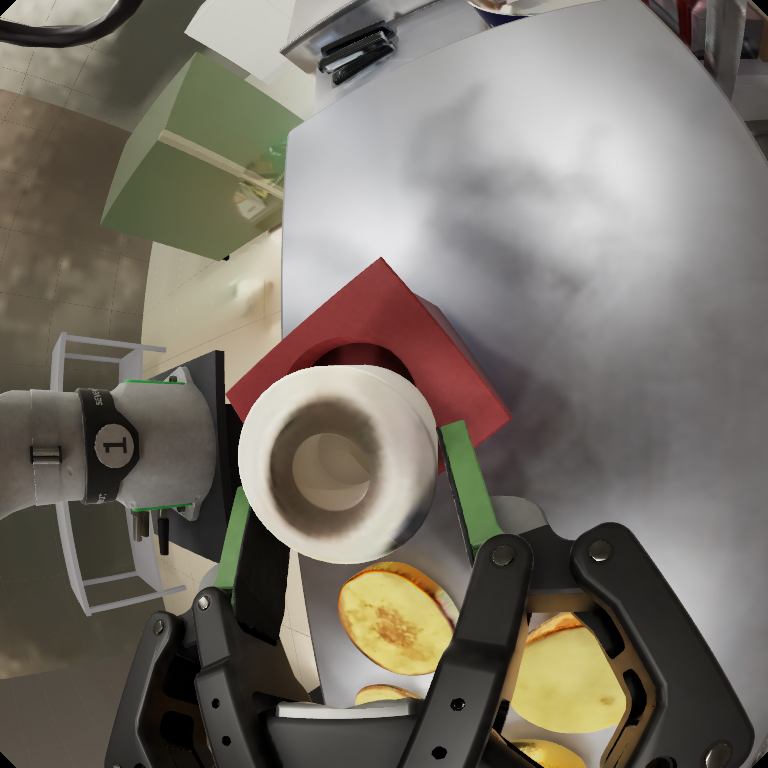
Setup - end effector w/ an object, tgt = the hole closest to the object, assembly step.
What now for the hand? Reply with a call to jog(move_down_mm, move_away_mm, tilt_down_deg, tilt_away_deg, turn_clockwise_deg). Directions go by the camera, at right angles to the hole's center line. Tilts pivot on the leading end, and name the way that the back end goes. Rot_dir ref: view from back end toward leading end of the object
jog(-12.7, 4.6, -5, 1, 0)
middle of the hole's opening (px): [345, 411]
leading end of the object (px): [363, 438]
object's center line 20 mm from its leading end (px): [351, 450]
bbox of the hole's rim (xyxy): [278, 336, 420, 484]
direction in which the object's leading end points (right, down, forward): [0.14, -0.06, 0.99]
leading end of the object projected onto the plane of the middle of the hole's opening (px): [365, 437]
